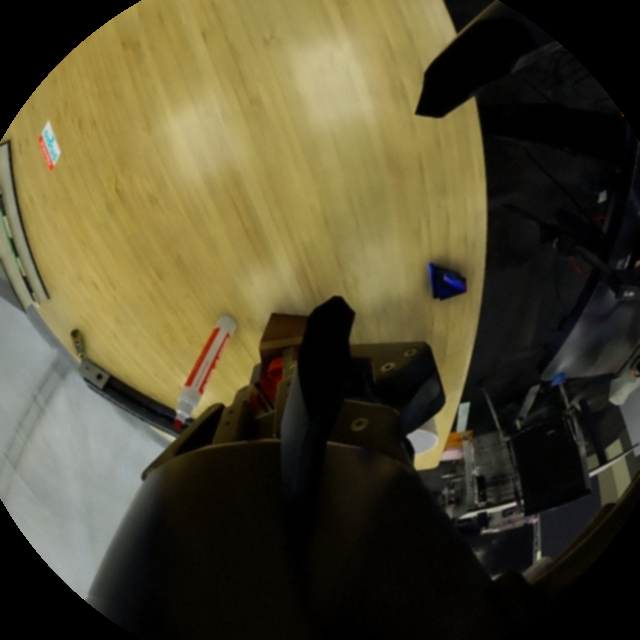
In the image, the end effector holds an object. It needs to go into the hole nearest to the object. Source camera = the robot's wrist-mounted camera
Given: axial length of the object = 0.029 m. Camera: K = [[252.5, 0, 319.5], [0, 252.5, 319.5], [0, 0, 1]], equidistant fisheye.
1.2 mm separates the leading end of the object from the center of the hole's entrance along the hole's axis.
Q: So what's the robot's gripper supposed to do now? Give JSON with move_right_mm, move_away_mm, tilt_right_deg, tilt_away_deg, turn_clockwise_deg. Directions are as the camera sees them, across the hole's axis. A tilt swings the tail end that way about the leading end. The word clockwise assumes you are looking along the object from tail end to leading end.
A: {"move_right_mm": 0.4, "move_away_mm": 0.0, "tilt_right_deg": 3, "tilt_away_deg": 0, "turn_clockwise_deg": 0}

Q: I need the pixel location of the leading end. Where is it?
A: (280, 367)

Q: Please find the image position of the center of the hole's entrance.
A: (281, 366)

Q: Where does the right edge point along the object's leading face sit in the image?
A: (291, 366)

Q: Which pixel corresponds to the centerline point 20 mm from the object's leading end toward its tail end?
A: (280, 378)

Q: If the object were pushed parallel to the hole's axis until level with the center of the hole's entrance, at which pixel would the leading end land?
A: (280, 366)

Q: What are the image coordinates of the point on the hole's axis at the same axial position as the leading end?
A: (281, 367)

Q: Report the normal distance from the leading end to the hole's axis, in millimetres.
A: 0.4 mm

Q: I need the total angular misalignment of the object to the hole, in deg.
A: 3°
